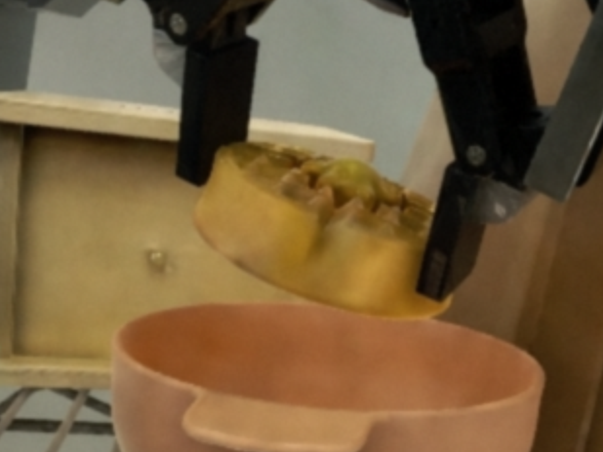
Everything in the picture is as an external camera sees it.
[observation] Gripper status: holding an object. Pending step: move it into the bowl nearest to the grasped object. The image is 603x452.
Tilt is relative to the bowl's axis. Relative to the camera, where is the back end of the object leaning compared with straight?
Toward the camera
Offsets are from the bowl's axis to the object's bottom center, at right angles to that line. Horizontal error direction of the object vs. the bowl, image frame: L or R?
L
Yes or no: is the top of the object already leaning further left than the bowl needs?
no
